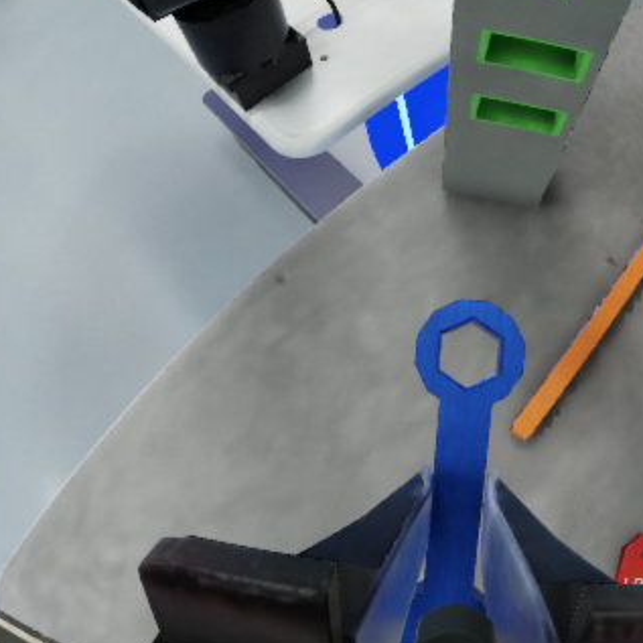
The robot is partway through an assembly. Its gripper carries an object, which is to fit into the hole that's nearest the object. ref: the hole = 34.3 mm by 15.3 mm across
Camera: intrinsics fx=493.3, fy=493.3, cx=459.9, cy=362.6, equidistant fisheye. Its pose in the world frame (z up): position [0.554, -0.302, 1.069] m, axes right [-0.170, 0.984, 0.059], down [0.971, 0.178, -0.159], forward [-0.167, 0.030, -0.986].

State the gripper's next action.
Tilt the object's tail end 4 deg to the left and 8 deg nearer to the camera, pivoting on its leading end. Shift the object 0.0059 m to the right. Then guide it straight in.

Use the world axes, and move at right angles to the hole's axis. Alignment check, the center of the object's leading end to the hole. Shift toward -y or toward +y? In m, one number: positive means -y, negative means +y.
-0.0059

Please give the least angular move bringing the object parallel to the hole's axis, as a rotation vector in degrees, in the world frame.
[0, -8, -5]

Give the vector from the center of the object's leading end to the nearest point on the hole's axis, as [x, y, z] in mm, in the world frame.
[0.0, 5.9, 0.5]

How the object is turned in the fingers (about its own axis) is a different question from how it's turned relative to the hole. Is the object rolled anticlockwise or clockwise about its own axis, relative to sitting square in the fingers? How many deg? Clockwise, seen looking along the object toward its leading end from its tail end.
clockwise, 1 deg
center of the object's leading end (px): [474, 302]
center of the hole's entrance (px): [533, 56]
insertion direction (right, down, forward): [0.17, -0.97, 0.17]
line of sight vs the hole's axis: 44 deg
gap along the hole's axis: 0.0966 m
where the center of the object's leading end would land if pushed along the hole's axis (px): [517, 53]
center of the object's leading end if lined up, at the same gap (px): [495, 306]
